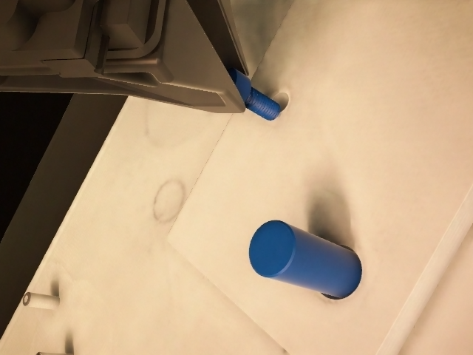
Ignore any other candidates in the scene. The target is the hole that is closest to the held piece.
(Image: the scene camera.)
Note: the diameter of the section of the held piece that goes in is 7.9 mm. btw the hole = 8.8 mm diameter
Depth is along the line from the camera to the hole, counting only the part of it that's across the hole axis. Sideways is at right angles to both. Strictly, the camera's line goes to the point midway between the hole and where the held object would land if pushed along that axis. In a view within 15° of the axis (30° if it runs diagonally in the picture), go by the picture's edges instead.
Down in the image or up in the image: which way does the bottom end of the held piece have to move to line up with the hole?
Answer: up
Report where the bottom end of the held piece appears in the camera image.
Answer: [272, 111]
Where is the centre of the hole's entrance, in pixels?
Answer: [279, 102]
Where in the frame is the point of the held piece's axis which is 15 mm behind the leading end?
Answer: [247, 96]
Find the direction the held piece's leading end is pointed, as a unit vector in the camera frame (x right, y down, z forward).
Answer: [0.67, 0.28, 0.68]
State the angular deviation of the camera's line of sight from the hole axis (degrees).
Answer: 46 degrees
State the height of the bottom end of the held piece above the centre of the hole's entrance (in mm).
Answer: 1.6 mm
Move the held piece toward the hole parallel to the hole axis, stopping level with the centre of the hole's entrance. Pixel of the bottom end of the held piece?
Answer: [274, 113]
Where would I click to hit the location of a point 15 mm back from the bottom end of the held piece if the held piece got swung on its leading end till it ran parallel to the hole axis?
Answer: [249, 95]
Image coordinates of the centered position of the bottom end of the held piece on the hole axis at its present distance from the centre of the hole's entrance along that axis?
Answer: [276, 100]
